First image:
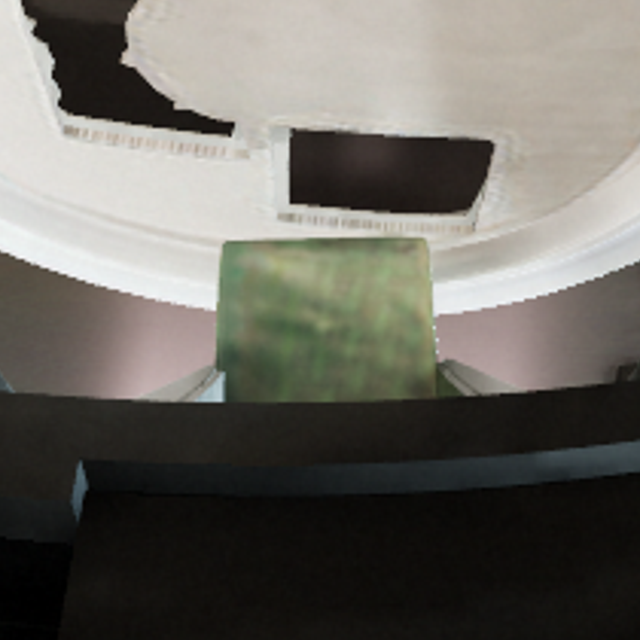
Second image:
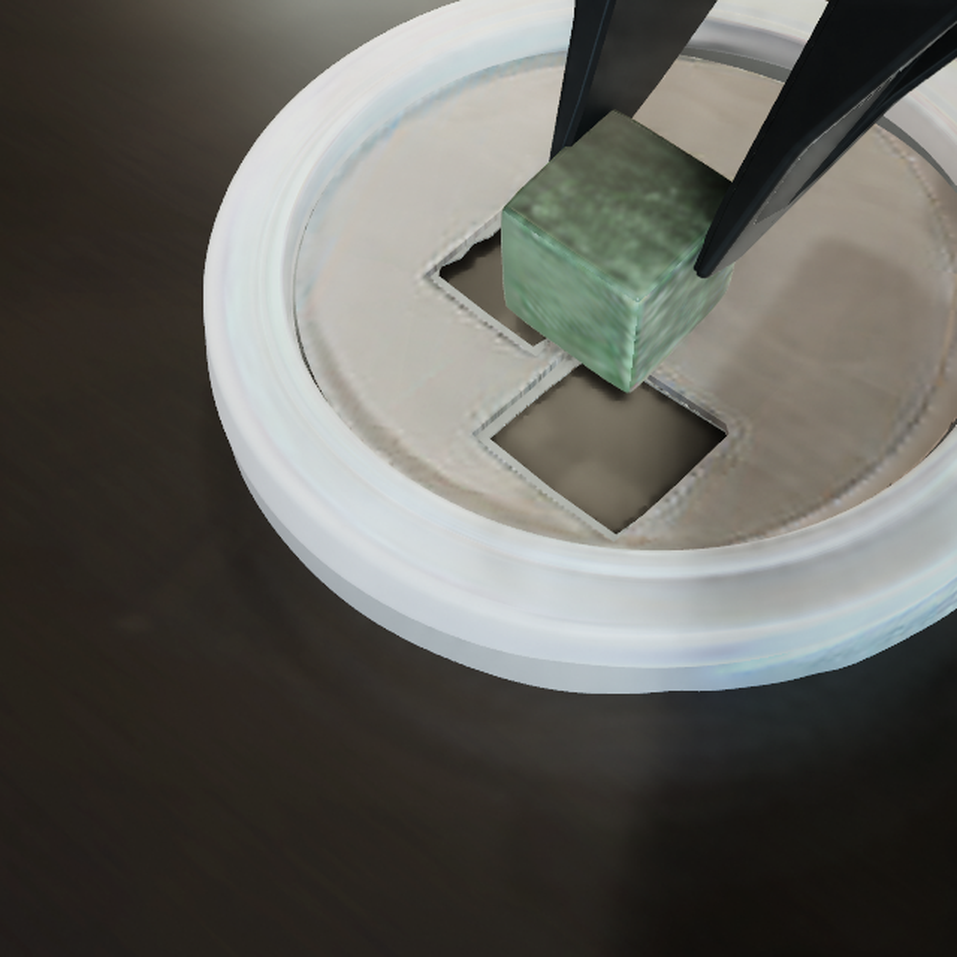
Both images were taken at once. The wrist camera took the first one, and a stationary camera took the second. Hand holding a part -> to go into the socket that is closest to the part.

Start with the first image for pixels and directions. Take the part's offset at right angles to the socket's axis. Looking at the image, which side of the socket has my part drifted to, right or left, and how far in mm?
Left, 7 mm
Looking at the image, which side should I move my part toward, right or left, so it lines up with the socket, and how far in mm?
Right, 7 mm
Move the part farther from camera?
Yes
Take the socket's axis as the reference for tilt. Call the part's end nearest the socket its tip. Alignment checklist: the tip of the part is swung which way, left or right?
left
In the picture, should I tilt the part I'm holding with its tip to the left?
No
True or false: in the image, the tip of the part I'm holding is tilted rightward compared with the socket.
False
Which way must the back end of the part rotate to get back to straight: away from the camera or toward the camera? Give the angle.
Toward the camera, 5°
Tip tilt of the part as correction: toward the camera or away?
As correction, the tip should be tilted 5° away from the camera.
